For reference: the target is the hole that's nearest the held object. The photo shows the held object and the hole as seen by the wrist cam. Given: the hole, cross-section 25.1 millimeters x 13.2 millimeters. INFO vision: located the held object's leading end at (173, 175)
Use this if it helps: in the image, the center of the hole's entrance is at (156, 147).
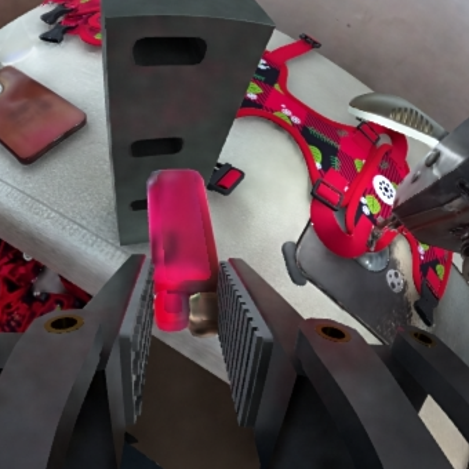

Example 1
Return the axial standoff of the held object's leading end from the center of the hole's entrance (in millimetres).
20.9
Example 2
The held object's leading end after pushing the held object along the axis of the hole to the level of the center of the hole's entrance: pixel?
(165, 141)
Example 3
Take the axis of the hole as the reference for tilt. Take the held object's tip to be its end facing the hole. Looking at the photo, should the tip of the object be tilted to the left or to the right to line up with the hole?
To the left.
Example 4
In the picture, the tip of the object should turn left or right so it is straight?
left
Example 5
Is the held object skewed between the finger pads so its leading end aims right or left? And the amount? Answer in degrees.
6.3° left
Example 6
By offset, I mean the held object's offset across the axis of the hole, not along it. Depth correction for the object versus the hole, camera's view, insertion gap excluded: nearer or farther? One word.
farther
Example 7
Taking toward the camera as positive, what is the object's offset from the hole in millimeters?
2.6 mm
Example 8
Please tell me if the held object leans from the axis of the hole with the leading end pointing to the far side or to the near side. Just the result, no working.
Far side
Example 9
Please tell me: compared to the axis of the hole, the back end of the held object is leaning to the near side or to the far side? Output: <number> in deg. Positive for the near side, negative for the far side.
+14.3
